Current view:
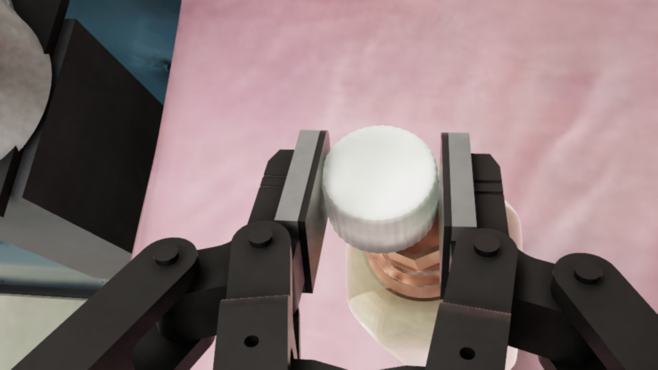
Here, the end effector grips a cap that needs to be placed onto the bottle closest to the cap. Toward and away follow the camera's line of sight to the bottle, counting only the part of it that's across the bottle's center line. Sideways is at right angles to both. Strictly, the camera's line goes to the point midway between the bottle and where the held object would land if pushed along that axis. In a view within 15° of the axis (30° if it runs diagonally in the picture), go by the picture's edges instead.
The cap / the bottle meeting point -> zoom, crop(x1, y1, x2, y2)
crop(310, 90, 540, 320)
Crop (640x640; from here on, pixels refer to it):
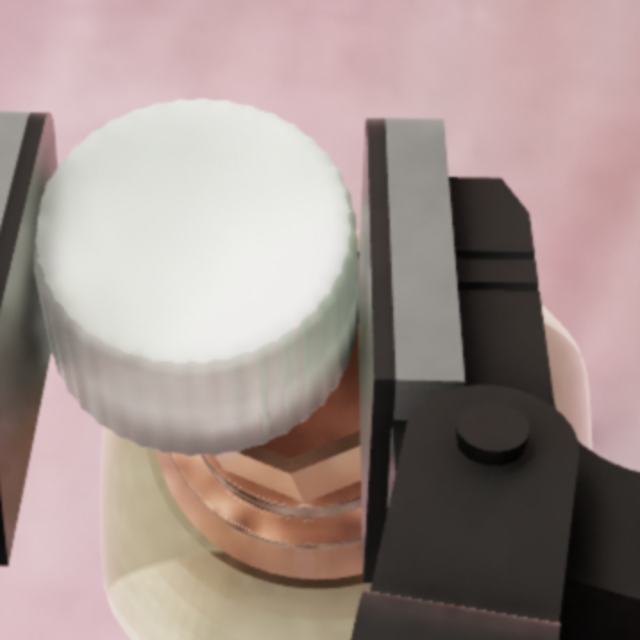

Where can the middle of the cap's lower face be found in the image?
(202, 318)

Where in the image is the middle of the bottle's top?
(291, 354)

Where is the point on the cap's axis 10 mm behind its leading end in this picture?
(195, 261)

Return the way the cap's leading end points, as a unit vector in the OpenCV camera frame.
[0.12, 0.53, 0.84]

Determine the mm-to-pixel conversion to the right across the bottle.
10.4

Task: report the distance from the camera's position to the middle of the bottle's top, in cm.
19.4 cm

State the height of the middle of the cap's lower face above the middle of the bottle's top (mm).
10.9

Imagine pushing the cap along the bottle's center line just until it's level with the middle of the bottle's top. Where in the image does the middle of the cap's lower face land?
(219, 352)

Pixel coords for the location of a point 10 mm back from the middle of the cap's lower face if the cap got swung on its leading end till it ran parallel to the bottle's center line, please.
(184, 283)

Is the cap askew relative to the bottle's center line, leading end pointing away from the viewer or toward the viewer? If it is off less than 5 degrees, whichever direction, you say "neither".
Toward

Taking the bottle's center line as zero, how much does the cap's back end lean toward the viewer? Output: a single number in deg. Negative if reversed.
-9

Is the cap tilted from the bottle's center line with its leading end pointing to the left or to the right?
Left

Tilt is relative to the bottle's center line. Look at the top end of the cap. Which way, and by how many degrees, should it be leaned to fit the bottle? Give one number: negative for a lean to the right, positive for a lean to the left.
+10°

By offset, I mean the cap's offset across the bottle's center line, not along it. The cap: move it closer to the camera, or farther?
Closer

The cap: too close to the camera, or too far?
Too far
